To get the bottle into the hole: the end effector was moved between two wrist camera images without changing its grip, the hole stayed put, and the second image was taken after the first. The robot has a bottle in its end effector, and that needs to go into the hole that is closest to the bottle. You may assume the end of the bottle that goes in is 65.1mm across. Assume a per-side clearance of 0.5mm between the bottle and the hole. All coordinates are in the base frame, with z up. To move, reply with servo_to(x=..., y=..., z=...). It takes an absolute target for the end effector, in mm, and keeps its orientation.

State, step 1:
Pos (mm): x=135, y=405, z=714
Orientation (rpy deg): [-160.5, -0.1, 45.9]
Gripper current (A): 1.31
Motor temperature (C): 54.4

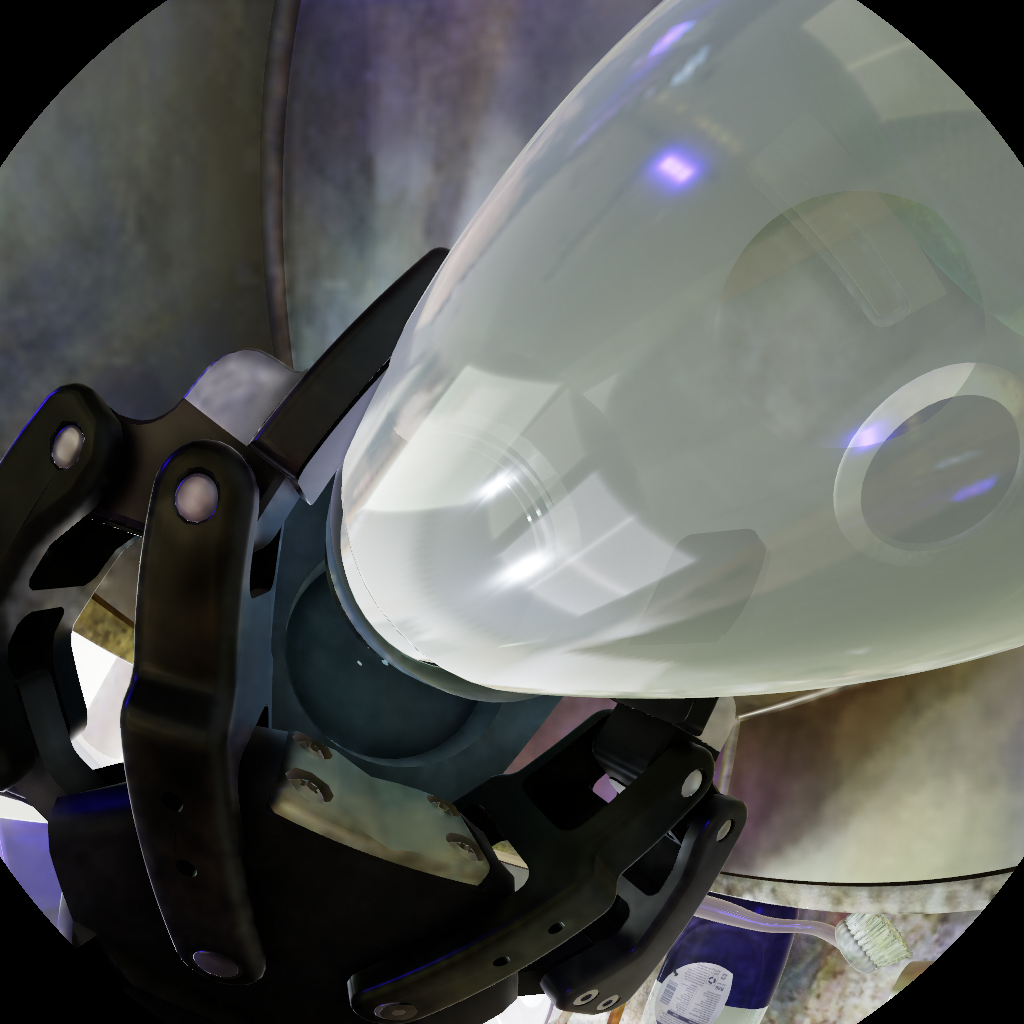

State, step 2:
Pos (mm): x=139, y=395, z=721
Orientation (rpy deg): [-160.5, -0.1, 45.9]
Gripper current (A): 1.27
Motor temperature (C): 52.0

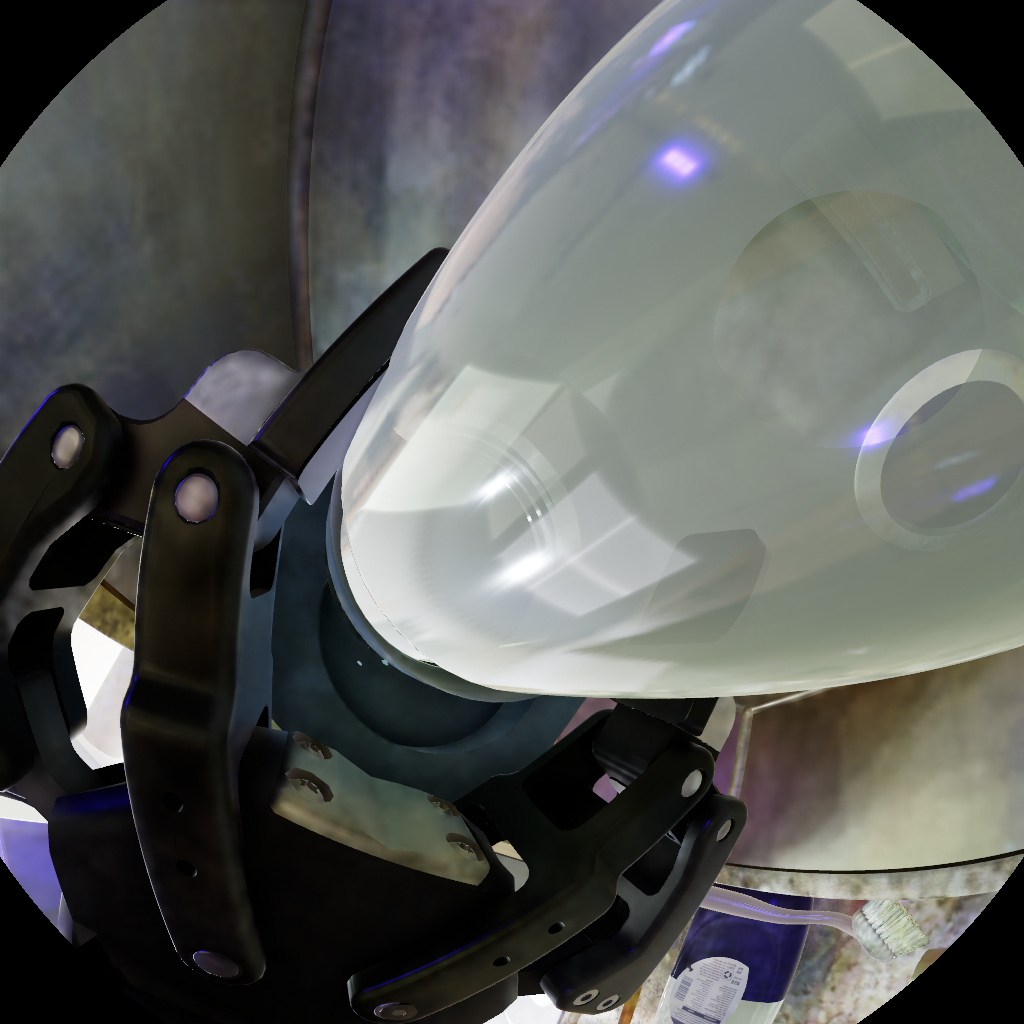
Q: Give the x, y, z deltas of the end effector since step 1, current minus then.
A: x=4, y=-10, z=7
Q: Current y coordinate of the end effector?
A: 395
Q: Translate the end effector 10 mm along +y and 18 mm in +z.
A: servo_to(x=139, y=405, z=739)
